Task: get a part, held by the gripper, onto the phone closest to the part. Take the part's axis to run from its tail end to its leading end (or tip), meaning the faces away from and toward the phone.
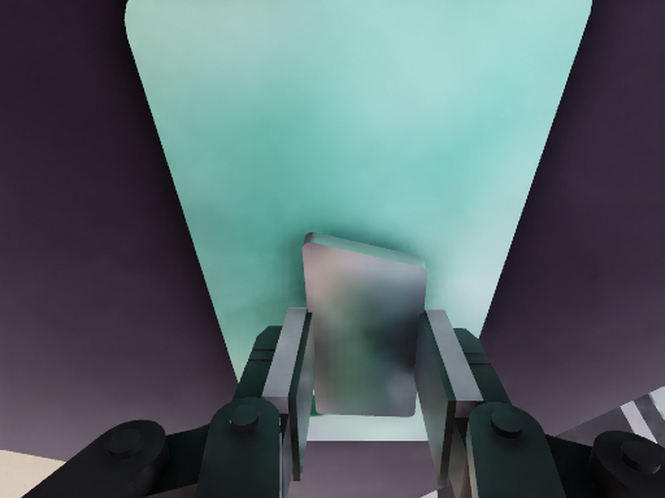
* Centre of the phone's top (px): x=351, y=314
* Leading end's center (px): x=364, y=327
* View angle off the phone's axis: 51°
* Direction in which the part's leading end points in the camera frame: [0.03, -0.47, 0.88]
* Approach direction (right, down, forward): [-0.01, -0.67, 0.74]
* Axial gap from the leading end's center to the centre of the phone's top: 8.0 mm
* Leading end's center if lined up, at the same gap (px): x=352, y=336
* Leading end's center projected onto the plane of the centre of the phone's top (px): x=362, y=305
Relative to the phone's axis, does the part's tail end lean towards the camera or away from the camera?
Towards
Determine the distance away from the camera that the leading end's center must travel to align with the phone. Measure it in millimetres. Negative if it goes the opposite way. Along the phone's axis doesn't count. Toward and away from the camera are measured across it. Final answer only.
3.9
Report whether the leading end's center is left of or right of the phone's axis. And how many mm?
3.5 mm right
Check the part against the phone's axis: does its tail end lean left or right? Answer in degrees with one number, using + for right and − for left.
-1
